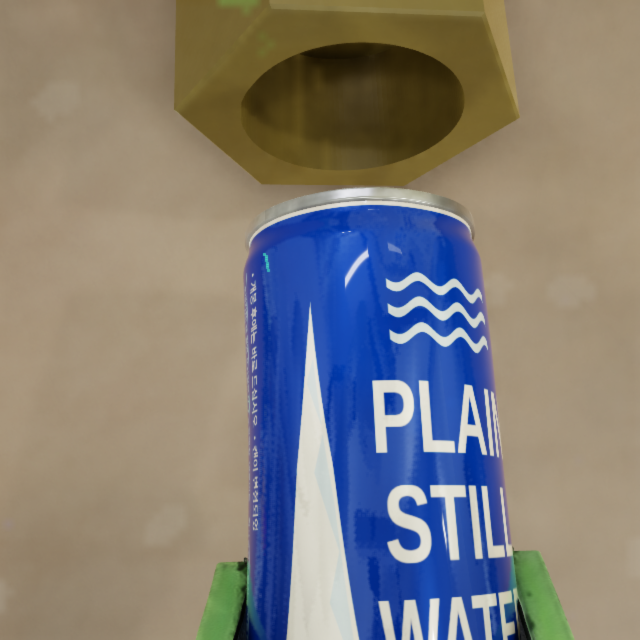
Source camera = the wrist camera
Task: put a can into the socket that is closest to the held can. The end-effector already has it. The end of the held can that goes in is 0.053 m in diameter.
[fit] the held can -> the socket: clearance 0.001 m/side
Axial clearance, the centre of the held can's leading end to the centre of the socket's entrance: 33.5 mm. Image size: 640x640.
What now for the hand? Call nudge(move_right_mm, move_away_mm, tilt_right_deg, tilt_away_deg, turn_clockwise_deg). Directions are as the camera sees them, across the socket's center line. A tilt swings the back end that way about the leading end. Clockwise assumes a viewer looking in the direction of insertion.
nudge(0.1, 3.8, 0, 0, 0)
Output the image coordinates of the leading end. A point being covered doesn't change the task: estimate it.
(358, 235)
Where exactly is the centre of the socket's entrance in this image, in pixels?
(351, 115)
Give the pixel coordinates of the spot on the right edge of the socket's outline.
(464, 106)
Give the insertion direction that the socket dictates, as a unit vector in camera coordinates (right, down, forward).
[-0.04, -0.96, 0.29]
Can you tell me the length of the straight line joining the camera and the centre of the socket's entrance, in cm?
18.4 cm
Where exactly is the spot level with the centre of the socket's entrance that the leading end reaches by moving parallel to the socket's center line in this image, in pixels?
(350, 107)
